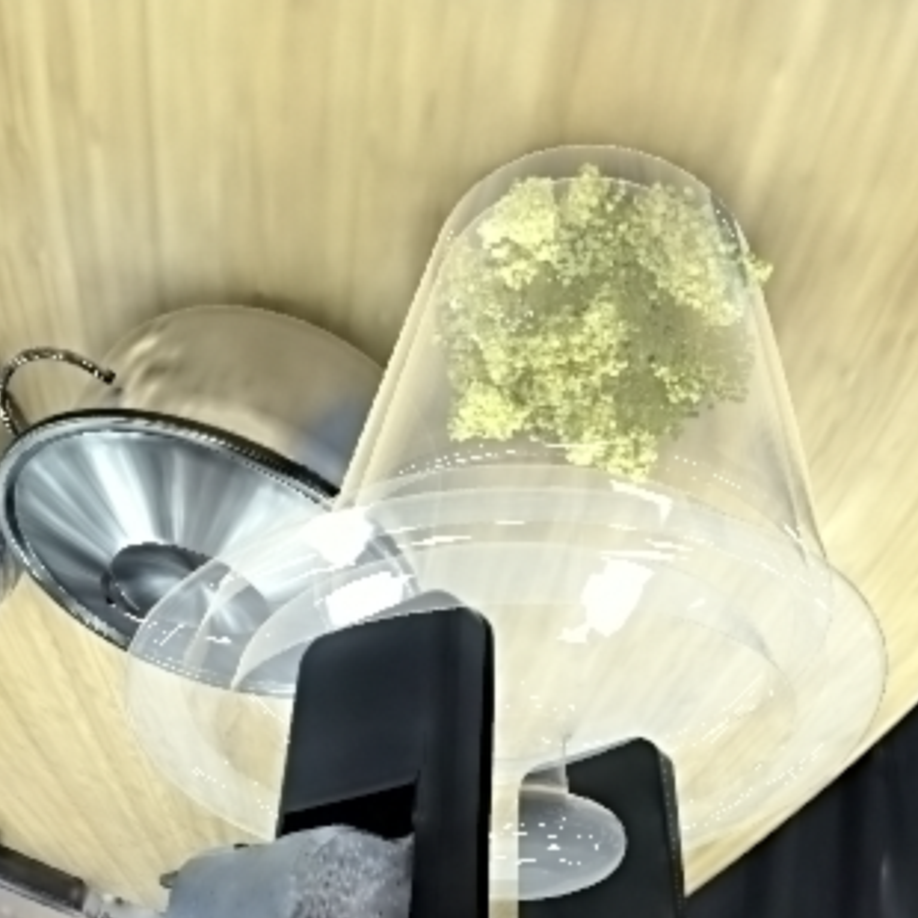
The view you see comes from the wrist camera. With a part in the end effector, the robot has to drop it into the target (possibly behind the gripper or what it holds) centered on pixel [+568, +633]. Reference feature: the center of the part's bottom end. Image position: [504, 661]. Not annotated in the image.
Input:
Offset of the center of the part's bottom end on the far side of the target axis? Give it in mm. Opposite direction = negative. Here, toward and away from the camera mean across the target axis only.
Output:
-22.6
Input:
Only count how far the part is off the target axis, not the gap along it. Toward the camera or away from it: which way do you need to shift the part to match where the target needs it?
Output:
Away
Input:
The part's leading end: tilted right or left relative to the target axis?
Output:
Left
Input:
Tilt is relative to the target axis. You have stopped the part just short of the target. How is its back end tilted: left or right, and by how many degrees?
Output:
Right, 9°
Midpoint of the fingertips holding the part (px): [511, 696]
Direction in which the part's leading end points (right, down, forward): [0.03, -0.67, 0.74]
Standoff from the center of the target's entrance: 20.8 mm
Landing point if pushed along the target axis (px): [522, 539]
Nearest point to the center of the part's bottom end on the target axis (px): [556, 746]
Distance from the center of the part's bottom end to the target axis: 24.3 mm
